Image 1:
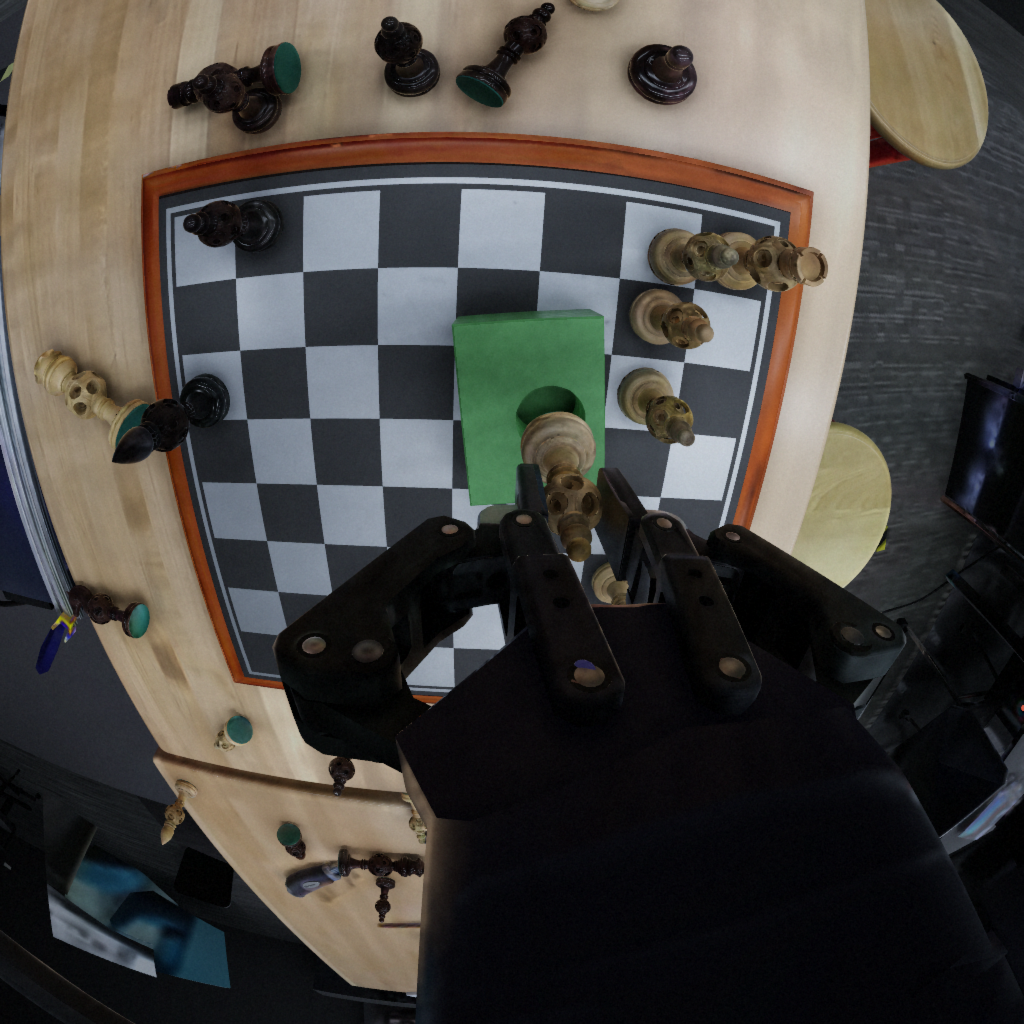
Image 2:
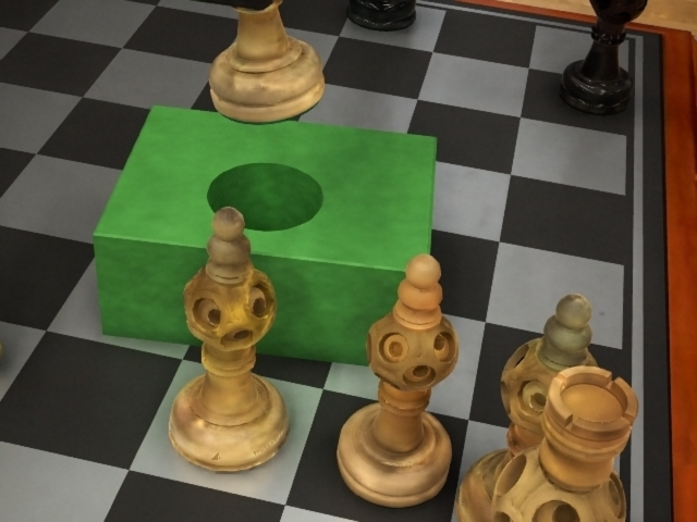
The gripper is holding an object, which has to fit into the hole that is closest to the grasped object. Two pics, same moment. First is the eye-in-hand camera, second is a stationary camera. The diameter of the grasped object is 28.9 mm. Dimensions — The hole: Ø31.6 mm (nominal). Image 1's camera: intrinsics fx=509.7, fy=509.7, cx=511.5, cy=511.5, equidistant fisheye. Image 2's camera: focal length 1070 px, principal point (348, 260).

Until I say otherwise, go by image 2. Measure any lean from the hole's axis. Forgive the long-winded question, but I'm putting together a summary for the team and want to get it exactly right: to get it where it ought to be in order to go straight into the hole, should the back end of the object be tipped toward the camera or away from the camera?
Toward
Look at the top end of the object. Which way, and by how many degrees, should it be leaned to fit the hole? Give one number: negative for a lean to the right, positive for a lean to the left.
-8°
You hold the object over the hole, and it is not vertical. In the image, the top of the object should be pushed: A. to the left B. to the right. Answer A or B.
B
